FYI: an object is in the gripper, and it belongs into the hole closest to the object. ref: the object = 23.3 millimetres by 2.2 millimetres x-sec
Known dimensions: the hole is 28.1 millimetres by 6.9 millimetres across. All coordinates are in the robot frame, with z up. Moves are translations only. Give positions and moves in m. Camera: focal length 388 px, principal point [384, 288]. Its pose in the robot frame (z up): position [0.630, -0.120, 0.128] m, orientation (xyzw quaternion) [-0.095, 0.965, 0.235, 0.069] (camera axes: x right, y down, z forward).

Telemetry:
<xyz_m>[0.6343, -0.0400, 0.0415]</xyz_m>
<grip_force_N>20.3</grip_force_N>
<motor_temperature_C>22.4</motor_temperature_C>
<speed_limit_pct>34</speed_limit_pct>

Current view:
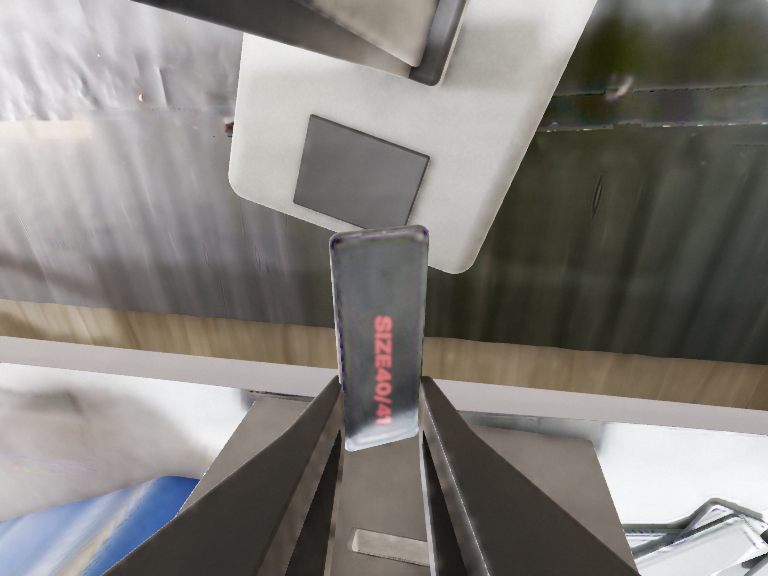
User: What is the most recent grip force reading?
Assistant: 20.3 N
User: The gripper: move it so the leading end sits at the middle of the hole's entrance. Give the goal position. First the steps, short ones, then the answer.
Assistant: Now at [0.6343, -0.0400, 0.0415]
Move by [-0.0116, 0.0315, 0.0111]
x: 0.6343 - 0.0116 = 0.6227
y: -0.0400 + 0.0315 = -0.0085
z: 0.0415 + 0.0111 = 0.0526
=> [0.6227, -0.0085, 0.0526]
